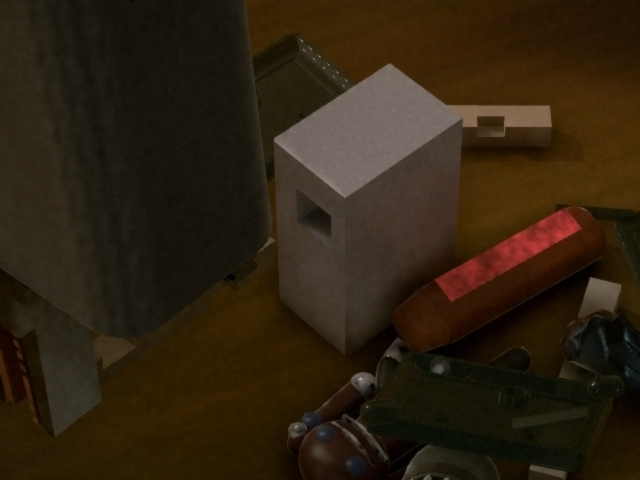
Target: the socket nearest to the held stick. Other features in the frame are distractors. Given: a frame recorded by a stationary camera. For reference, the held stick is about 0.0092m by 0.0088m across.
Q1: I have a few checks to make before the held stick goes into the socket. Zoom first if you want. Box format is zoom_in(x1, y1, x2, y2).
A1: zoom_in(220, 150, 380, 310)
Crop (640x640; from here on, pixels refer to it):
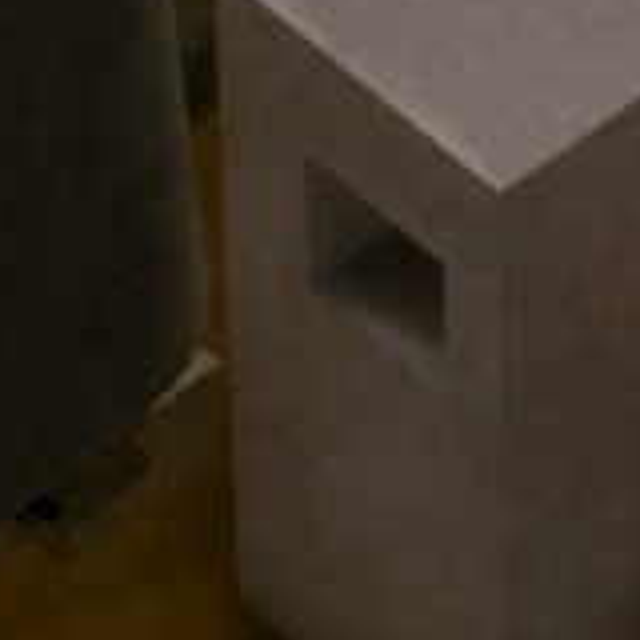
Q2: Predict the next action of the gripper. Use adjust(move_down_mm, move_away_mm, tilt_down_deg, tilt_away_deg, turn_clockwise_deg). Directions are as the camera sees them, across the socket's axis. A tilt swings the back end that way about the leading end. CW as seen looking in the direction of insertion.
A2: adjust(2.0, 6.5, 0, 11, 2)
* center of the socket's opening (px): [375, 274]
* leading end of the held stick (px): [167, 379]
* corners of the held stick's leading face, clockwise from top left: [119, 295], [222, 362], [215, 462], [112, 396]
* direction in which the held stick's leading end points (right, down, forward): [0.66, -0.46, 0.60]
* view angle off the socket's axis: 64°
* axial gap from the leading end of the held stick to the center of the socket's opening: 20.1 mm
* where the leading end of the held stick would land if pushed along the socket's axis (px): [393, 226]
